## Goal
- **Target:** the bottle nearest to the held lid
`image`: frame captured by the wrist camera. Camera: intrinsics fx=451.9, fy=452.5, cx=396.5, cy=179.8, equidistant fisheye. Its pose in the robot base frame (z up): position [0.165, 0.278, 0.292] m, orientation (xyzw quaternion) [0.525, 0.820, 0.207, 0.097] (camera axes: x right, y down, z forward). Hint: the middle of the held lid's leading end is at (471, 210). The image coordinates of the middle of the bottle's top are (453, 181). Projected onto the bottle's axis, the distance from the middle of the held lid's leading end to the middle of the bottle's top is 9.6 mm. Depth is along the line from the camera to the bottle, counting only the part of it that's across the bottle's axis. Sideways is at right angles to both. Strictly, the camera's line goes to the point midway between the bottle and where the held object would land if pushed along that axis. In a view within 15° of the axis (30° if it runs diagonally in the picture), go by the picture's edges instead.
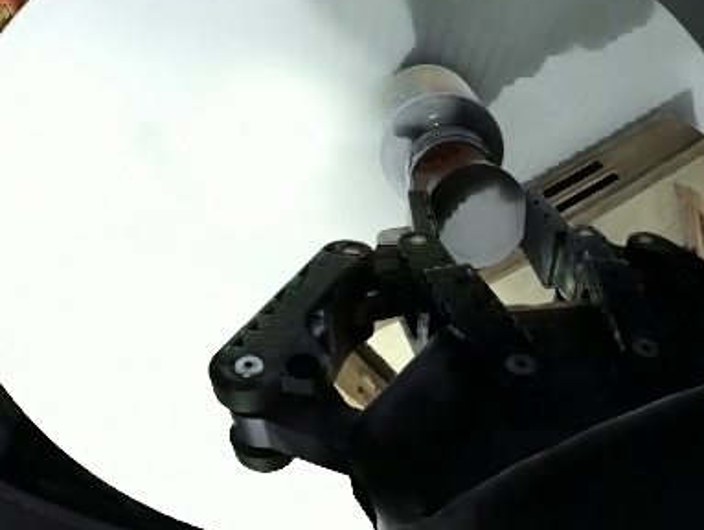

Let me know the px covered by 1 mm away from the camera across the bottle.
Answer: 2.2

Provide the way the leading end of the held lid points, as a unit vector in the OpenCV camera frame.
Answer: [-0.05, -0.15, 0.99]

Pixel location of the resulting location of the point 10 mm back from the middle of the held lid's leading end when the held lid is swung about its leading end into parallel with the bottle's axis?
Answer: (476, 224)

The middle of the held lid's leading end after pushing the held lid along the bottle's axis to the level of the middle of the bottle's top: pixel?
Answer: (466, 199)

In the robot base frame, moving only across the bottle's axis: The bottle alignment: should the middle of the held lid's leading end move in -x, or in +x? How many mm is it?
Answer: -x, 4.7 mm

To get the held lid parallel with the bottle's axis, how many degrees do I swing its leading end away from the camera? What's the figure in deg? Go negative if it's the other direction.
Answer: -16

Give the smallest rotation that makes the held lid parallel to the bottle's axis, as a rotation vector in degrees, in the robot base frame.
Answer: [-8, 16, 0]

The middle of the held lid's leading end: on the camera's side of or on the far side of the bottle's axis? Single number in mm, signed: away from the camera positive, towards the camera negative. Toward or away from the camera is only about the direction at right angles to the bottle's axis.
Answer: 9.7

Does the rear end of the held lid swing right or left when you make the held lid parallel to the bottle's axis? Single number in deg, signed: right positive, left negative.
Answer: -6

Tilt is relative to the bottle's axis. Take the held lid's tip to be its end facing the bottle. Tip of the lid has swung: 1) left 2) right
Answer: 1

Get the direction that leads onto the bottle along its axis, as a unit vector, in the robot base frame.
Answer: [0.00, 0.00, -1.00]

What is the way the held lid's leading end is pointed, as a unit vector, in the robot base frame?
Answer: [0.27, 0.13, -0.95]
